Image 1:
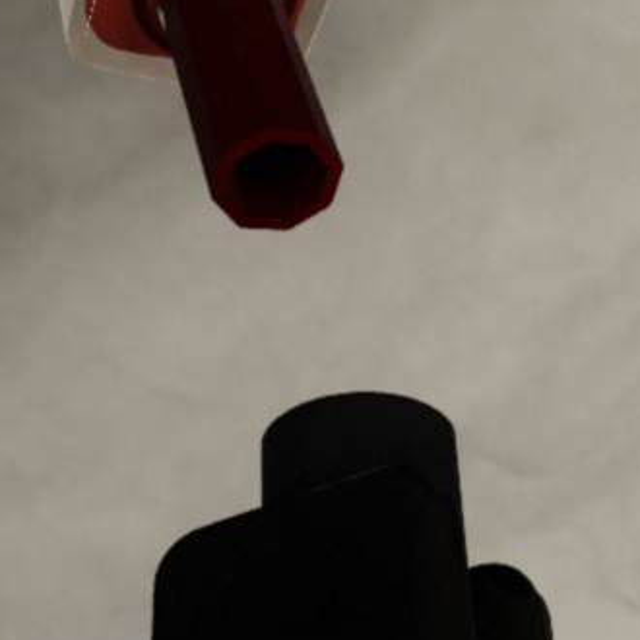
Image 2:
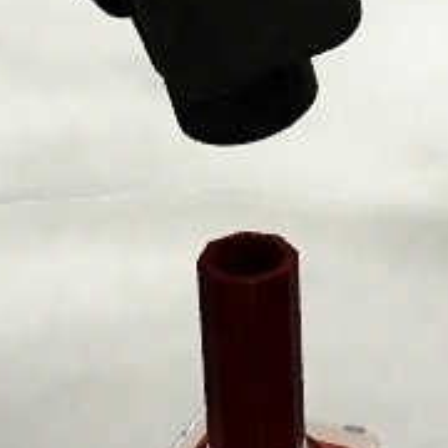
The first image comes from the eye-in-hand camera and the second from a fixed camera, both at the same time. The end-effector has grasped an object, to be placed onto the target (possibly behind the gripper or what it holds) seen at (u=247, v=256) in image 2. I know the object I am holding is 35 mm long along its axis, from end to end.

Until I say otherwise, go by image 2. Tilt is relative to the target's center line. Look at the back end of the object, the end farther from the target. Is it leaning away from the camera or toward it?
Toward it
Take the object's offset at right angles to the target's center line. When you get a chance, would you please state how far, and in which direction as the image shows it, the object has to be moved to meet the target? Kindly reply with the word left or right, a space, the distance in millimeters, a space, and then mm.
left 1.0 mm
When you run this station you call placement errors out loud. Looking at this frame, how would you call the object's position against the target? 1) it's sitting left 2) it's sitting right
2
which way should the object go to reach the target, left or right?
left
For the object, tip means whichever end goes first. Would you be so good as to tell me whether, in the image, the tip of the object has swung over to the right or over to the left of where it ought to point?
It has swung 12.0° over to the right.
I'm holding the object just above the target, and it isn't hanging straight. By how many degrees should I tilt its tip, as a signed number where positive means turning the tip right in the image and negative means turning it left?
-12.0°
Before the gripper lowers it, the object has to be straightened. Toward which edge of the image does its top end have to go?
Right
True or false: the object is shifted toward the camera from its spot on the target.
True
